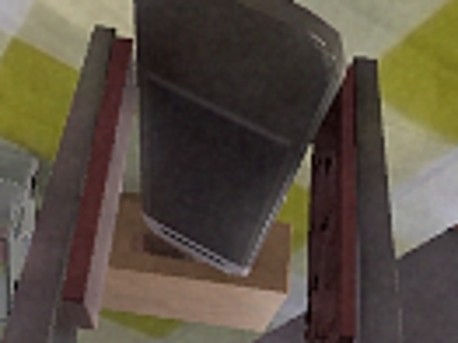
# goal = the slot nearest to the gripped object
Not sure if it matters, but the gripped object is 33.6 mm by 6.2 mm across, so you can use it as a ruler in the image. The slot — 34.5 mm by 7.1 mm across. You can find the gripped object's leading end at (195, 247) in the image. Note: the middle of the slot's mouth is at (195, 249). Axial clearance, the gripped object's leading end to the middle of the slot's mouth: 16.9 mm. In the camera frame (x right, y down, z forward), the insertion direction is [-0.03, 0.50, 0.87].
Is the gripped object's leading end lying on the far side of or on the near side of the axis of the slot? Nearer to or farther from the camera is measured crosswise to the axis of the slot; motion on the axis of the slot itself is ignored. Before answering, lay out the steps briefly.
Leading end at (195, 247), slot at (195, 249)
Gap along the axis ≈ 16.9 mm
Pushed straight in, it lands at (192, 265)
Its miss has a component of 15.5 px to the near side
Scale that way ≈ 3.09 px/mm
Offset = 15.5 / 3.09 = 5.0 mm
=> near side

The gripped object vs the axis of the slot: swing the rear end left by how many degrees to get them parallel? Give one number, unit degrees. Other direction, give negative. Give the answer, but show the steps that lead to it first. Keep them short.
Leading end at (195, 247)
50 mm back along its center line: (208, 181)
If it were straight, that would be at (206, 175)
The difference has a component of 2.4 px right
At about 4.47 px/mm, that's 2.4 / 4.47 = 0.5 mm
Its rear end leans asin(0.5 / 50) = 1° that way, so its leading end points left
=> 1

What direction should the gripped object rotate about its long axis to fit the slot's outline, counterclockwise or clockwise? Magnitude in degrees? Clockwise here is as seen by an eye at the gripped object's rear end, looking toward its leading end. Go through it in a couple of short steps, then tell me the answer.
Across its leading end, its midline runs from (157, 226) to (234, 268)
Matched to the slot, that would run from (152, 241) to (238, 253)
So it's rolled about 21° clockwise
=> counterclockwise, 21°

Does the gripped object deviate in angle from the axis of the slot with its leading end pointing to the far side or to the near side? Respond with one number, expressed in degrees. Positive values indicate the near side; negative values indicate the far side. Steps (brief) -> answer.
If it were straight, the gripped object would be seen about 19° from end-on
It's seen about 17° from end-on
Its rear end leans 19 - 17 = 2° to the near side, so its leading end points to the far side
=> -2
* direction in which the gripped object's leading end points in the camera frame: [-0.03, 0.47, 0.88]
